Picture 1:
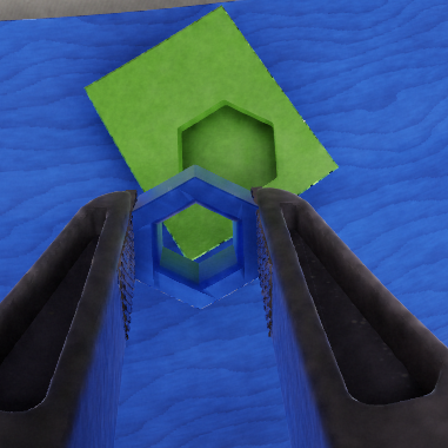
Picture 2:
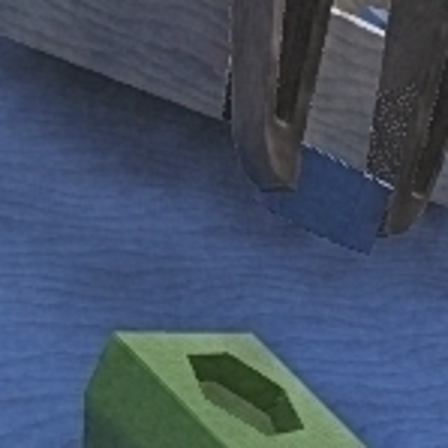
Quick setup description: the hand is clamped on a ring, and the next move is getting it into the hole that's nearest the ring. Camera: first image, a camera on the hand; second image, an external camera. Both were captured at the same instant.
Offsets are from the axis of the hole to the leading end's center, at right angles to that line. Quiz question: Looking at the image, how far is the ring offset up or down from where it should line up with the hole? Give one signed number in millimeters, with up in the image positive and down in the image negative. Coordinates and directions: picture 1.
-15.8 mm
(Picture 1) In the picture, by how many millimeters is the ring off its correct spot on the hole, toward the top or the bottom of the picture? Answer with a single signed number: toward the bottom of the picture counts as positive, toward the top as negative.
+15.8 mm
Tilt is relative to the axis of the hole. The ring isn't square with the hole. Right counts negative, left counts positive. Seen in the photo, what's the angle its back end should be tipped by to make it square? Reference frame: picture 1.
6°
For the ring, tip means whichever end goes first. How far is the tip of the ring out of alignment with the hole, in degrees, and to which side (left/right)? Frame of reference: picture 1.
6 degrees, left
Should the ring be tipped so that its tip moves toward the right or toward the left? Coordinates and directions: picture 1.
Its tip should move toward the right.
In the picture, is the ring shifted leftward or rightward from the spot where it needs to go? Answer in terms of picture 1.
It's shifted leftward.
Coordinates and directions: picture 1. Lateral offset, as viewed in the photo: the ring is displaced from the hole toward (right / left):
Left
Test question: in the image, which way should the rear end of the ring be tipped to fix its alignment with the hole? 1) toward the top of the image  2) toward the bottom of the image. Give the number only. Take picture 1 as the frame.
1
